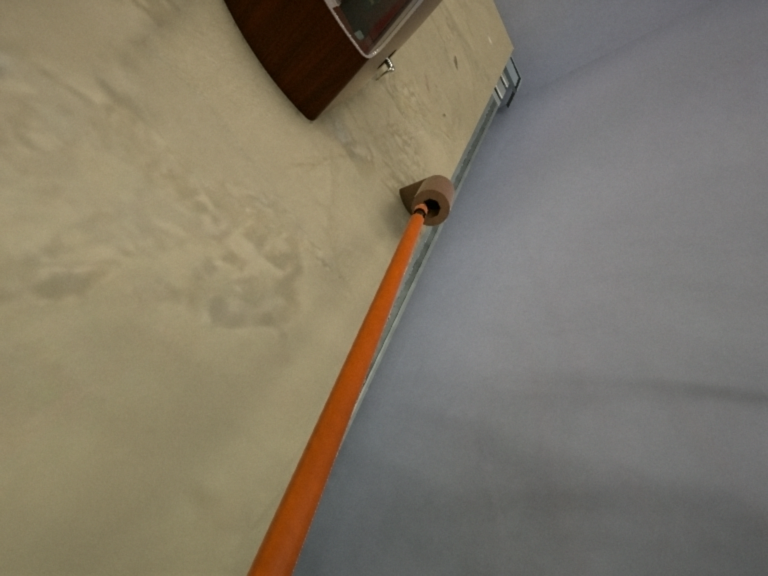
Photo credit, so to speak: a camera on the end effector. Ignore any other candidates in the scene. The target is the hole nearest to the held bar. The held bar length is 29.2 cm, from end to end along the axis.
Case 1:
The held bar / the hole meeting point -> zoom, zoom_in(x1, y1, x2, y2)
zoom_in(380, 130, 480, 230)
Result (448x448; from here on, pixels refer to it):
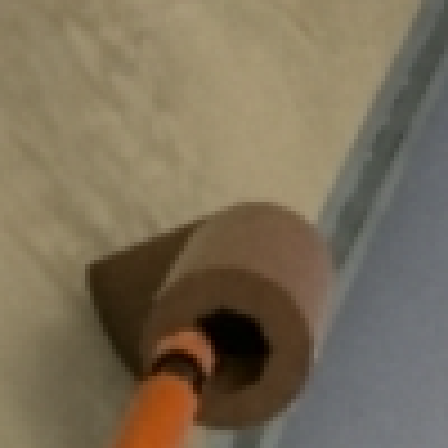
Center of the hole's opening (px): (225, 351)
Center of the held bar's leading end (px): (191, 342)
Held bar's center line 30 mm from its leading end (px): (159, 418)
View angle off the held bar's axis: 23 degrees
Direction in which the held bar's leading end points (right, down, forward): [0.25, -0.57, 0.78]
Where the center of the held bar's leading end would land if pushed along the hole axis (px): (202, 319)

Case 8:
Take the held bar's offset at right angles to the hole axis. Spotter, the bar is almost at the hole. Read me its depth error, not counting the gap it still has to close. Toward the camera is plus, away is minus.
+3.5 mm

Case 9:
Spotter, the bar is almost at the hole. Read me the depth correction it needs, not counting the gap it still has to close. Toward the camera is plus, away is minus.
-3.5 mm

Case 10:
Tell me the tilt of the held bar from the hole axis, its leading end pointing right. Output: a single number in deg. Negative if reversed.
-1

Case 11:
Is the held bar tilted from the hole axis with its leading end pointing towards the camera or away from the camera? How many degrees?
Towards, 1 degree

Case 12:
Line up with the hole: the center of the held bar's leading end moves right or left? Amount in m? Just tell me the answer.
Right, 0.0058 m

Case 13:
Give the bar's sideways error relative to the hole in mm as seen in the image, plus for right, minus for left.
-5.8 mm
